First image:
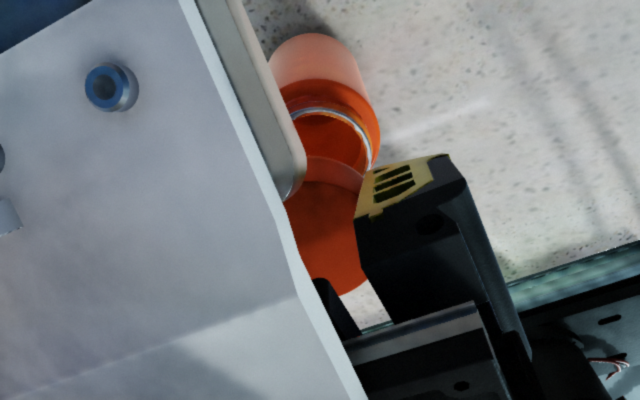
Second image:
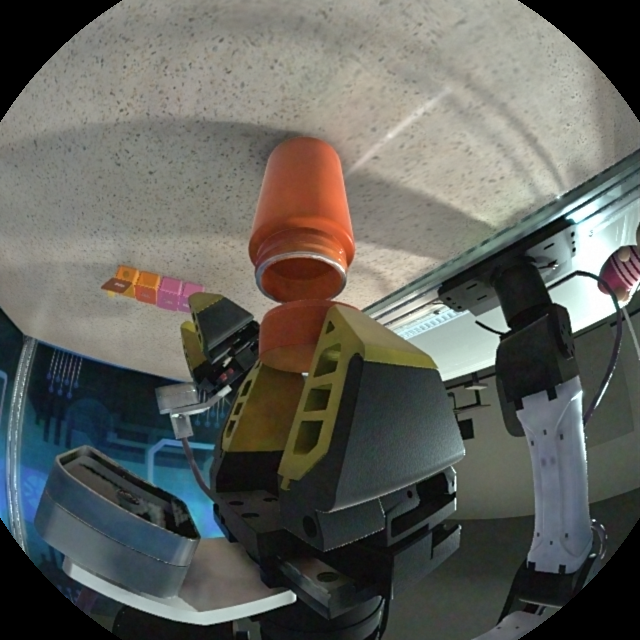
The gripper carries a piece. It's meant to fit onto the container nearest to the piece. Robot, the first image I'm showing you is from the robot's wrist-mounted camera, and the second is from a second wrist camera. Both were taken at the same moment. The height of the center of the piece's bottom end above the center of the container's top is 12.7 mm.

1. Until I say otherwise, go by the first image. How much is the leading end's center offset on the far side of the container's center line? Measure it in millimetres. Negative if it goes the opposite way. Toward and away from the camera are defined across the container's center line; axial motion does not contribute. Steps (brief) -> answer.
The first image: leading end at [310, 216], container at [317, 161]
The second image: leading end at [314, 324], container at [301, 284]
Let g be the gap along the axis, d the offset away from the first image's camera, and s the offset to the right in the first image
s ≈ -3.2 mm
In the first image it looks 19.9 mm out along the axis: 0.43 g + 0.9 d + 0.02 s = 19.9
In the second image it looks 19.0 mm out along the axis: 0.82 g + 0.47 d - 0.33 s = 19.0
Solving: g = 12.6 mm, d = 16.1 mm
Answer: 16.1
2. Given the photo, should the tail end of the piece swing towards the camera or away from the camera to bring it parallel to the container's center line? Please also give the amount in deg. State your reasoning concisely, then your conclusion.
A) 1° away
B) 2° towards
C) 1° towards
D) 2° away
Leading end at [310, 216]
10 mm back along its center line: [310, 231]
If it were straight, that would be at [311, 231]
The difference has a component of 0.8 px away from the camera
At about 2.4 px/mm, that's 0.8 / 2.4 = 0.3 mm
Its tail end leans asin(0.3 / 10) = 2° that way, so its leading end points towards the camera
Answer: B
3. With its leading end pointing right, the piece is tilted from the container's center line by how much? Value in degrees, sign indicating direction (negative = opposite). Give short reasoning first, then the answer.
Leading end at [310, 216]
10 mm back along its center line: [310, 231]
If it were straight, that would be at [311, 231]
The difference has a component of 1.0 px left
At about 2.86 px/mm, that's 1.0 / 2.86 = 0.3 mm
Its tail end leans asin(0.3 / 10) = 2° that way, so its leading end points right
Answer: 2
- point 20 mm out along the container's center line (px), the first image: [318, 186]
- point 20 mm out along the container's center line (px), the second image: [300, 324]
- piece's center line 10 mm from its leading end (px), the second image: [314, 344]
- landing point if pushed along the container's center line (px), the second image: [314, 301]
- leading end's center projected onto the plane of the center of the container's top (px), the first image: [310, 199]
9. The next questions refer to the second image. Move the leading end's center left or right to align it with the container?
left
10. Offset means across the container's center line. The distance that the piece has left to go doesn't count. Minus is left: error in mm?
6.1 mm
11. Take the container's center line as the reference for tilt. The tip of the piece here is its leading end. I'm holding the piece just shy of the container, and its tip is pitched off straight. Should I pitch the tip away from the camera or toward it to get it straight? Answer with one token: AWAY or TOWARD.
AWAY
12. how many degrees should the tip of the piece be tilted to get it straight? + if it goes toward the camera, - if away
-3°
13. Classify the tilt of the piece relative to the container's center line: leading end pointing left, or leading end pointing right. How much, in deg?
1° right
